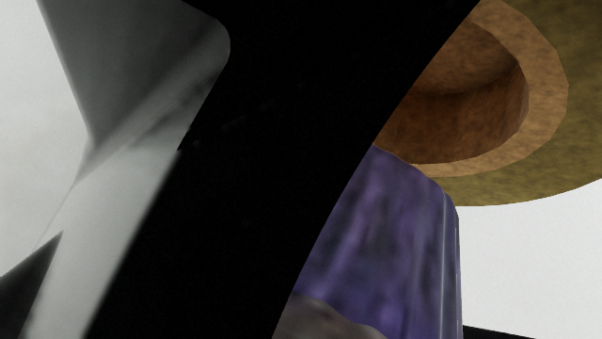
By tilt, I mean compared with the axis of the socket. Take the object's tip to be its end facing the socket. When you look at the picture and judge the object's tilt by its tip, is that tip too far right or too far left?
The tip is too far right.
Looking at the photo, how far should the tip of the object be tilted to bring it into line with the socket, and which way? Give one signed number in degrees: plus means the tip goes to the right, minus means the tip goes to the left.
-9°
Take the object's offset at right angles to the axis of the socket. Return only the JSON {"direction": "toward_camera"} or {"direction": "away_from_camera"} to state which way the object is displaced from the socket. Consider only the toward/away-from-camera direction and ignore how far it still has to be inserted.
{"direction": "toward_camera"}
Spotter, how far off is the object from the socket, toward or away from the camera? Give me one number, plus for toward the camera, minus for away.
+2.5 mm
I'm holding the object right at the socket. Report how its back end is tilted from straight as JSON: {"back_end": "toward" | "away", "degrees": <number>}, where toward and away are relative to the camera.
{"back_end": "away", "degrees": 12}
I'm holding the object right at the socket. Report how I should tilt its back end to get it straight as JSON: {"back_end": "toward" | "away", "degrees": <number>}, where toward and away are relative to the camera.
{"back_end": "toward", "degrees": 12}
